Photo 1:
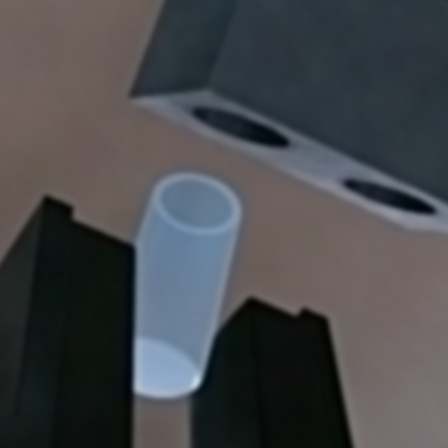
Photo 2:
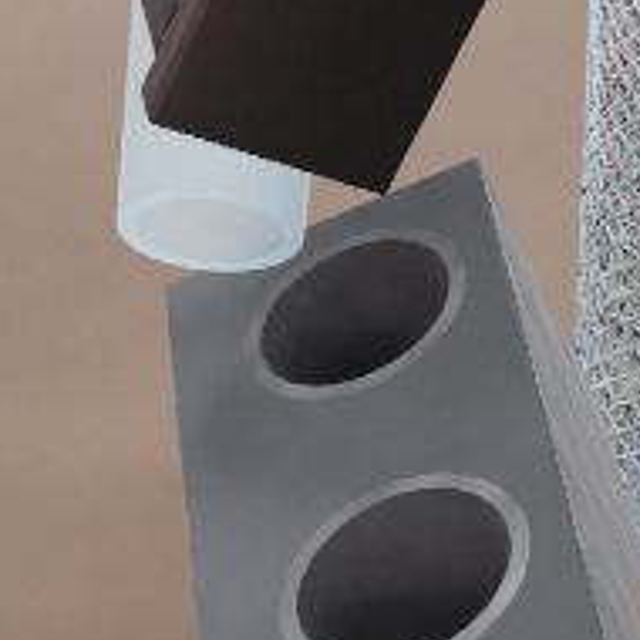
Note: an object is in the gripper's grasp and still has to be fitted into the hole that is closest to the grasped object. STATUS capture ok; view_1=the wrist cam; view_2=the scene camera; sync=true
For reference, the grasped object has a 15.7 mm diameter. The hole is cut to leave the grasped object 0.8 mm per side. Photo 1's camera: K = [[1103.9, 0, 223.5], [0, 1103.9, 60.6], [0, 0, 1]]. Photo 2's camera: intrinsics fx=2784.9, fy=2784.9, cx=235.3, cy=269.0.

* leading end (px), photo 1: [196, 204]
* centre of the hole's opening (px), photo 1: [240, 127]
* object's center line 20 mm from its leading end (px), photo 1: [169, 301]
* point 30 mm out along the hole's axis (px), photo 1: [180, 302]
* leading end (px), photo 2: [210, 230]
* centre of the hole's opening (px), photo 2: [354, 311]
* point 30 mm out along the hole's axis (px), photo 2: [204, 42]
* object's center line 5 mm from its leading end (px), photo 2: [215, 174]
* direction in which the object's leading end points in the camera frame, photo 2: [-0.09, 0.90, 0.43]
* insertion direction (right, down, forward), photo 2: [0.41, 0.71, 0.57]
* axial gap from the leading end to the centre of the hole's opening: 14 mm
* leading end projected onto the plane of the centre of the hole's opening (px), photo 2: [277, 345]
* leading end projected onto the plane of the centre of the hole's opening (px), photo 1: [222, 130]

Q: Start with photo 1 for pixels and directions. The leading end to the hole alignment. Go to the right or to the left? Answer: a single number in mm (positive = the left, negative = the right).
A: -3

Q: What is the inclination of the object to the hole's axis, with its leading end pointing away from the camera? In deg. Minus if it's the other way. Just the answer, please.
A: 32

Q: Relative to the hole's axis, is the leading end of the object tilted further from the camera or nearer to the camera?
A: further

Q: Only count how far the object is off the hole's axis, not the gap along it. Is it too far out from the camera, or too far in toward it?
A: Too far out from the camera, 7 mm.
